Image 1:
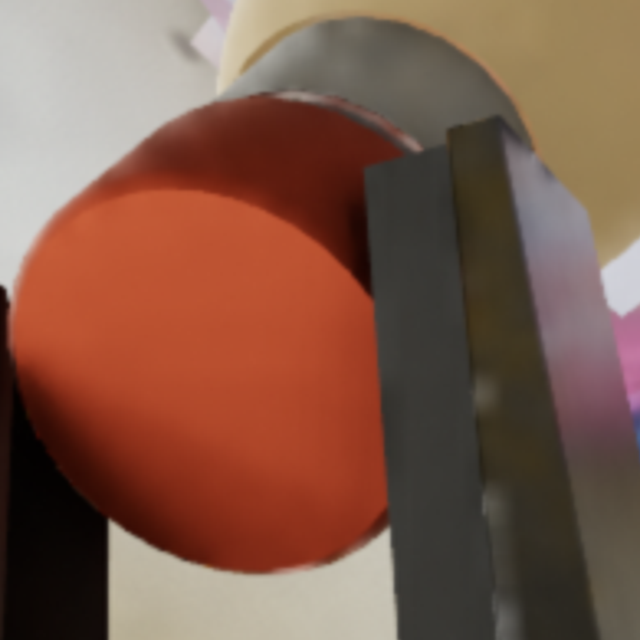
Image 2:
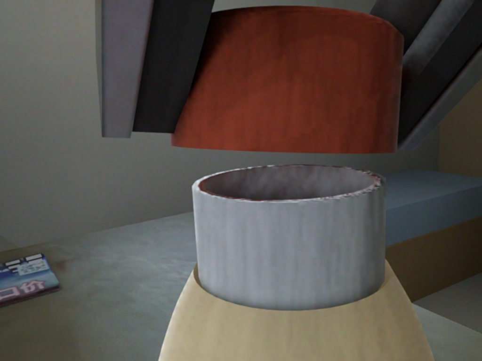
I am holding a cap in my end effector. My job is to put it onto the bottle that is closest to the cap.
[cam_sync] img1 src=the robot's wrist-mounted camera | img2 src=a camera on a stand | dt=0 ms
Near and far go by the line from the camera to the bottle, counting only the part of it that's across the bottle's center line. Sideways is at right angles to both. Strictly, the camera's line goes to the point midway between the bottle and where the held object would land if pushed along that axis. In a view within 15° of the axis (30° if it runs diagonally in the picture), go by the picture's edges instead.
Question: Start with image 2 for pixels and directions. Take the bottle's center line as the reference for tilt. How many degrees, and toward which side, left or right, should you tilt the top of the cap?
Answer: 3.8 degrees, left
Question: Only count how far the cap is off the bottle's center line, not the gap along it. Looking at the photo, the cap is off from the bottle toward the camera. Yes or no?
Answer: Yes
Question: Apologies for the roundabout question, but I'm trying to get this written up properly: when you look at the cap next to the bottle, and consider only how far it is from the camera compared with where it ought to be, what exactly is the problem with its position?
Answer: It's too close to the camera
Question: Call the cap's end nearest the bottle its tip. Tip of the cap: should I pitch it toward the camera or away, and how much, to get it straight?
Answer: Away, 5.2°
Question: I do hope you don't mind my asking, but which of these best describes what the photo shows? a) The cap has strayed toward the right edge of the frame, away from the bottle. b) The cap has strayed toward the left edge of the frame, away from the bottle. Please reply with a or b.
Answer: b
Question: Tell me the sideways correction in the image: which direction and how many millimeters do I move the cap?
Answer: Right, 1.0 mm
